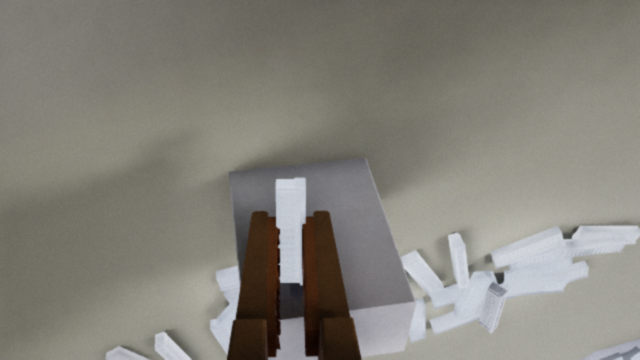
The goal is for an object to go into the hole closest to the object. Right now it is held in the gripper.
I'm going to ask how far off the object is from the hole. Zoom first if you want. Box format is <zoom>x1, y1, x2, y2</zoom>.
<zoom>240, 190, 380, 330</zoom>
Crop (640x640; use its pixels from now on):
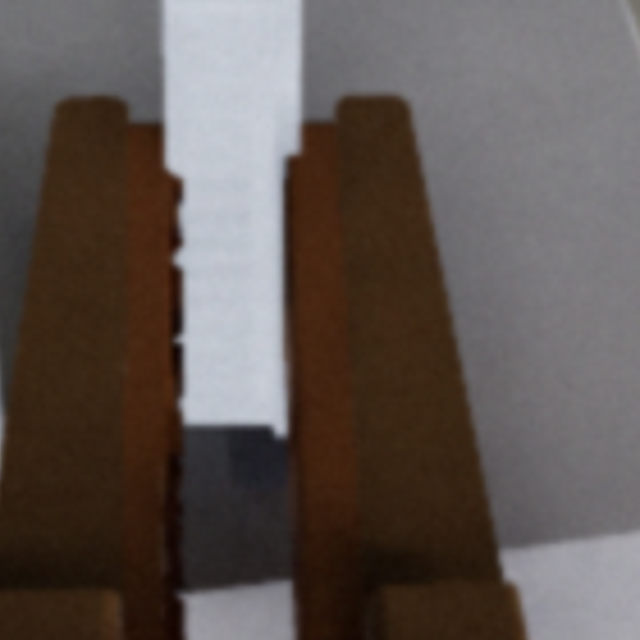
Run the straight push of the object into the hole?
Not yet. Tilt the object's rear end 17° towards the camera, pivoting on its leading end. Turn it 9° counterclockwise, as seen from its rear end. Move the object 0.004 m right. Then push it straight in.
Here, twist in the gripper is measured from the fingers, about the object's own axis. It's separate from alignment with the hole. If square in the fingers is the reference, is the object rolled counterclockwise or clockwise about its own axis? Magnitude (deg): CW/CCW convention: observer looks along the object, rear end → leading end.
1° clockwise
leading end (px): x=233, y=412
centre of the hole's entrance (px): x=306, y=435
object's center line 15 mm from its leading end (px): x=232, y=206
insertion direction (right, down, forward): [-0.03, 0.71, 0.70]
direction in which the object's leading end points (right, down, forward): [-0.02, 0.88, 0.47]
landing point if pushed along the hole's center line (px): x=233, y=432
